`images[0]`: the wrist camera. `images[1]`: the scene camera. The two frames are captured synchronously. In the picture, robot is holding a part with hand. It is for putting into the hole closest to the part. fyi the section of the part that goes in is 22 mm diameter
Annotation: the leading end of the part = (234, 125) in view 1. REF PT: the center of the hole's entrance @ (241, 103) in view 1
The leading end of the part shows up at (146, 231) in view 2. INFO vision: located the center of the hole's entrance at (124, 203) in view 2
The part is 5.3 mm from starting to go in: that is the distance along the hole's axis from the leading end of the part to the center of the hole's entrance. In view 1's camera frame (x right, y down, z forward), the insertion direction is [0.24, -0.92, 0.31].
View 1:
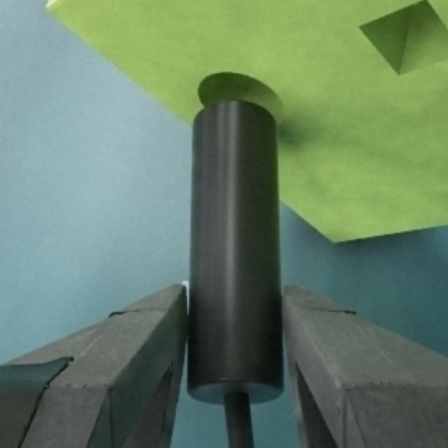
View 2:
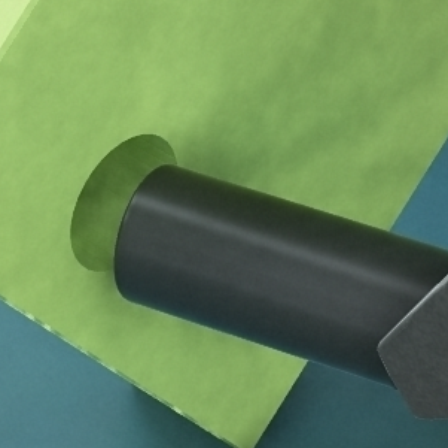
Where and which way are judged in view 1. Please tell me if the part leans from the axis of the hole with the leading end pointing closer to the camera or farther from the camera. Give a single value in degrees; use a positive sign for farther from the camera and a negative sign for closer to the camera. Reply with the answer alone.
5

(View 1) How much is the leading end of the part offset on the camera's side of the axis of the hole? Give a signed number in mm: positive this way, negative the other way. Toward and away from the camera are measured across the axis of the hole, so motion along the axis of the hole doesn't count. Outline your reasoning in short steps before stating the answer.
View 1: leading end at (234, 125), hole at (241, 103)
View 2: leading end at (146, 231), hole at (124, 203)
Let g be the gap along the axis, d the offset away from view 1's camera, and s the offset to the right in view 1
s ≈ 0.1 mm
In view 1 it looks 5.7 mm out along the axis: 0.82 g + 0.57 d = 5.7
In view 2 it looks 2.0 mm across the axis (down is positive): 0.84 d - 0.54 s = 2.0
Solving: g = 5.3 mm, d = 2.4 mm
So: -2.4
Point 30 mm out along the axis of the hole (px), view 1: (210, 203)
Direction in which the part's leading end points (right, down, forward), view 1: [-0.02, -0.94, 0.34]
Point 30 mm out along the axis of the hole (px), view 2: (266, 287)
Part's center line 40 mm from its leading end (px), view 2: (380, 306)
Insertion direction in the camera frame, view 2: [-0.71, -0.42, 0.57]
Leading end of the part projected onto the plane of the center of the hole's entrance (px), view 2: (122, 217)
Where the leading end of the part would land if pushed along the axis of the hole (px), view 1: (240, 108)
